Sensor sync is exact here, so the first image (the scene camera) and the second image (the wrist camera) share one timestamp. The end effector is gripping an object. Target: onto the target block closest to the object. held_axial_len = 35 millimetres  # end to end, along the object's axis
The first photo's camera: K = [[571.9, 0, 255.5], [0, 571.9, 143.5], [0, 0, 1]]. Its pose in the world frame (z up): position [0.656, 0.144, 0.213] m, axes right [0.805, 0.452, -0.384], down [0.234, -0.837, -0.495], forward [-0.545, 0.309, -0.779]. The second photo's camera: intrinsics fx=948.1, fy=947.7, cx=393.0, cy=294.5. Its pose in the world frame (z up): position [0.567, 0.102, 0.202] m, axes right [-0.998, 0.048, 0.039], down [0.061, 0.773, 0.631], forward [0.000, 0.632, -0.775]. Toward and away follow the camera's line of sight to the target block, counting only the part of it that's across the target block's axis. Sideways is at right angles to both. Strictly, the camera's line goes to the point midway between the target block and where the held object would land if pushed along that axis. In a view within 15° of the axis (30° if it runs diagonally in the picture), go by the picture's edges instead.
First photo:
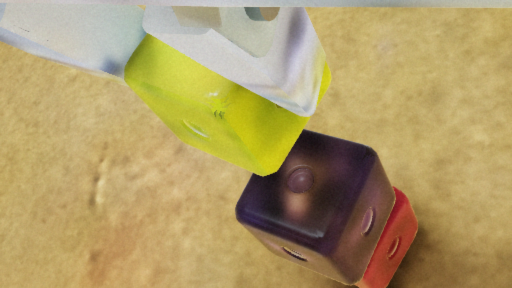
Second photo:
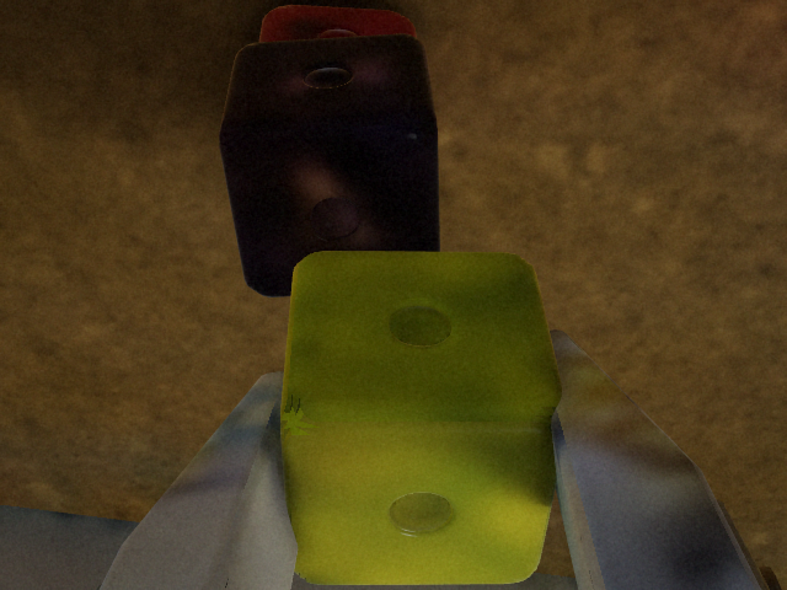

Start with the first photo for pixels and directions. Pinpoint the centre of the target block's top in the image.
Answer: (300,180)
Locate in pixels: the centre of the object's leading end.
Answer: (256,112)
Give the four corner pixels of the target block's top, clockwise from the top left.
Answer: (278,120), (374,145), (326,250), (229,212)
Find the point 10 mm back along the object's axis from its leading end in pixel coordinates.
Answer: (243,92)
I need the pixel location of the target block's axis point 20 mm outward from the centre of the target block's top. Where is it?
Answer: (276,147)
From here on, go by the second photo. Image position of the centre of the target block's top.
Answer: (335,219)
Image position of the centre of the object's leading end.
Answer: (409,332)
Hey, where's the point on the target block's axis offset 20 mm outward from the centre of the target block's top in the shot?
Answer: (334,294)
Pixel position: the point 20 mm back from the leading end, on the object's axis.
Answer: (415,426)
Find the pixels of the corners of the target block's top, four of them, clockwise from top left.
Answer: (218,137), (434,124), (438,291), (249,303)
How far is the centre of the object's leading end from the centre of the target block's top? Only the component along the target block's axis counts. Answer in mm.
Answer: 20 mm
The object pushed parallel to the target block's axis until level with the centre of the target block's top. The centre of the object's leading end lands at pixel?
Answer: (403,255)
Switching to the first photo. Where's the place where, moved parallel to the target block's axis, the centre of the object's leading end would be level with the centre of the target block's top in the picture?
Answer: (281,147)
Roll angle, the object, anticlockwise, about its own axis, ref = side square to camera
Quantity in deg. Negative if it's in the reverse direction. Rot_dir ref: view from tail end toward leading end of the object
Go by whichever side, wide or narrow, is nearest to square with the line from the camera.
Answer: 29
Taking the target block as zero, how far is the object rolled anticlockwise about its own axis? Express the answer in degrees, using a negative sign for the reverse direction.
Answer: -4
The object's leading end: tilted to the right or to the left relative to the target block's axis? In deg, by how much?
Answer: Left, 1 degree
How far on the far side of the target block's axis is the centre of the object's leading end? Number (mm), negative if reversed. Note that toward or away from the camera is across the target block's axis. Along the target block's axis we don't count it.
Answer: 14
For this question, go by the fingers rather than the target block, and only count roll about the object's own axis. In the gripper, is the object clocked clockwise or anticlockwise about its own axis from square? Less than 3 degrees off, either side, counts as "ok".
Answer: Clockwise
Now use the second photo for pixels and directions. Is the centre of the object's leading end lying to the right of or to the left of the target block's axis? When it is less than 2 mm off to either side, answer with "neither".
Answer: Right
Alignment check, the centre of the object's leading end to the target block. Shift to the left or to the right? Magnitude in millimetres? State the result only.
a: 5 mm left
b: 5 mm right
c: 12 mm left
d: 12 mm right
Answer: c
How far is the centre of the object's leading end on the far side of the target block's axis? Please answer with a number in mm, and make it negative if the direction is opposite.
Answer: 8
